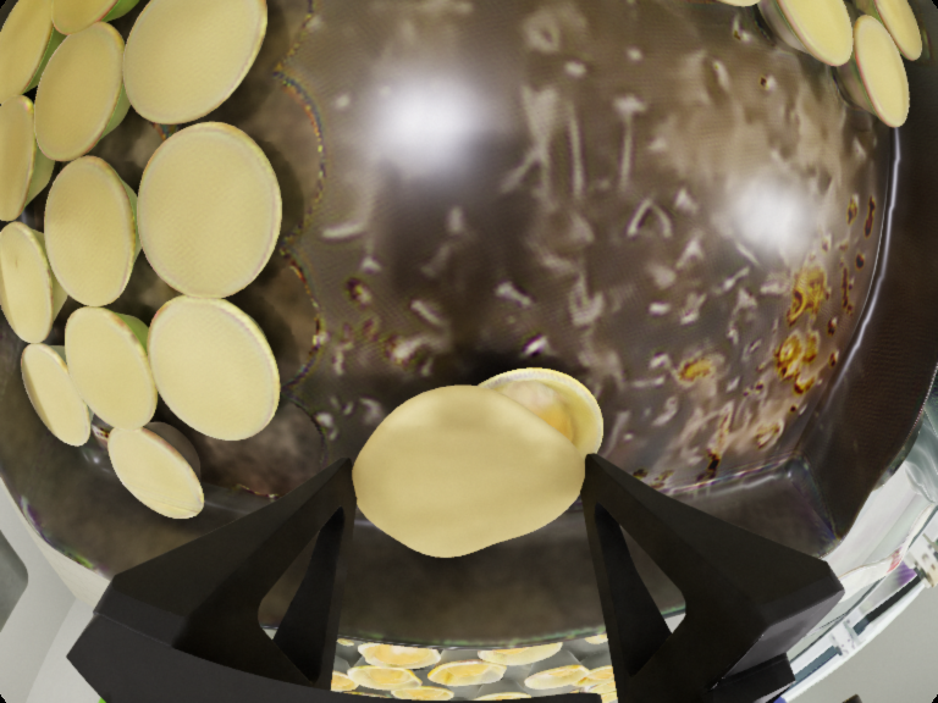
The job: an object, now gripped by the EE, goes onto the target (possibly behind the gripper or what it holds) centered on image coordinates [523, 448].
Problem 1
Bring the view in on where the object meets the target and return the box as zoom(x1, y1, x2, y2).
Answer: zoom(240, 210, 700, 670)
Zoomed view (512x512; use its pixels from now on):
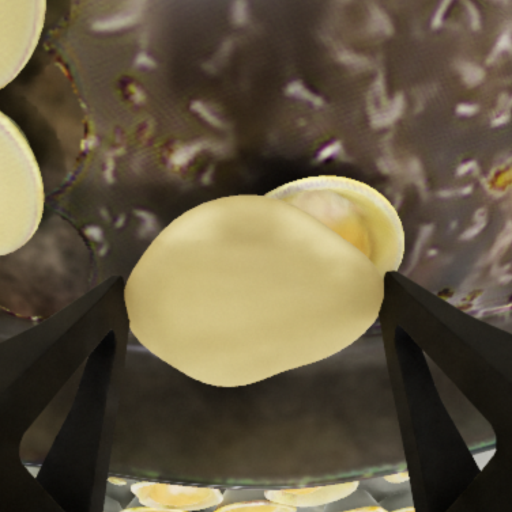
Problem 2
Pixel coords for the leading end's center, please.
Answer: (255, 294)
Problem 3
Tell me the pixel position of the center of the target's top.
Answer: (315, 265)
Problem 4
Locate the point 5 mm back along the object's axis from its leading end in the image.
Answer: (255, 309)
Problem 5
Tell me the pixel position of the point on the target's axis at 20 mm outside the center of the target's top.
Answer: (329, 313)
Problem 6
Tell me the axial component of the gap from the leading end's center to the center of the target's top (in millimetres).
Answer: 10 mm
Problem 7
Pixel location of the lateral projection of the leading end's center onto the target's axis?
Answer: (322, 288)
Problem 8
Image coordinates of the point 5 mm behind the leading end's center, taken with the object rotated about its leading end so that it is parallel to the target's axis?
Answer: (256, 307)
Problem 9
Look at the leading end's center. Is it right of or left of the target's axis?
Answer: Left
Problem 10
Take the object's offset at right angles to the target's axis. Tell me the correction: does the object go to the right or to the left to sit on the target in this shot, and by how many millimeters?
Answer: To the right, 18 millimeters
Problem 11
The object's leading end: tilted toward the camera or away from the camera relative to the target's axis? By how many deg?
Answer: Toward, 9.8°
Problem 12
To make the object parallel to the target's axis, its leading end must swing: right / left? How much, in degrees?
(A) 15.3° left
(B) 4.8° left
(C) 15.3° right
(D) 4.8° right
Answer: B
